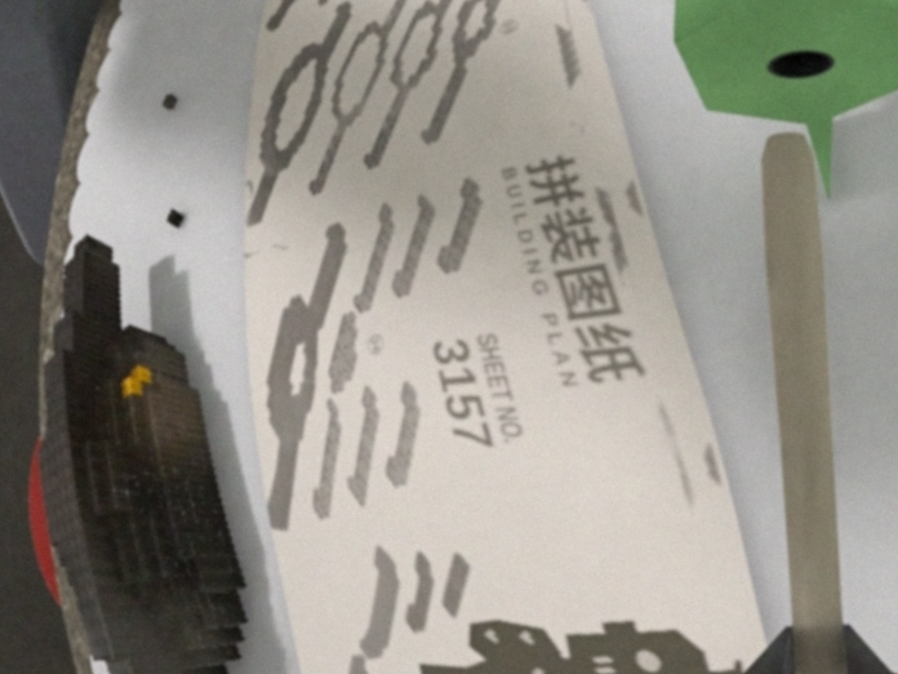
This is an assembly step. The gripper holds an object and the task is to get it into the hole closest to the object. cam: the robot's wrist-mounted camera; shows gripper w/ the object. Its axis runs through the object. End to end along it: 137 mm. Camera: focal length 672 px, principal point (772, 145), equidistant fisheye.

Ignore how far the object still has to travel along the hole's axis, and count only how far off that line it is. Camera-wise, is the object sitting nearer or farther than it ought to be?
farther
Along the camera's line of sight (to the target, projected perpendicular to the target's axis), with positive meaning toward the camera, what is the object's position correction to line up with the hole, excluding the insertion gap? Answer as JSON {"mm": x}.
{"mm": 3.6}
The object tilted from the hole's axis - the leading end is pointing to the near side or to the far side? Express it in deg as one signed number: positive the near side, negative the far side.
1
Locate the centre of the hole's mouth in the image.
(800, 64)
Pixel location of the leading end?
(785, 134)
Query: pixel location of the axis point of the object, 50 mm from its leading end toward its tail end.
(801, 362)
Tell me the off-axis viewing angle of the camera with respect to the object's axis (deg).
62°
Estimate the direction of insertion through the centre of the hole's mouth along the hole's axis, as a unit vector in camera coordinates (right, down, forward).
[-0.06, -0.89, 0.46]
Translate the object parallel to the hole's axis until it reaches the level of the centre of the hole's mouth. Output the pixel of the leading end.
(781, 75)
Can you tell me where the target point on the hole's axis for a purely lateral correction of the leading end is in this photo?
(806, 124)
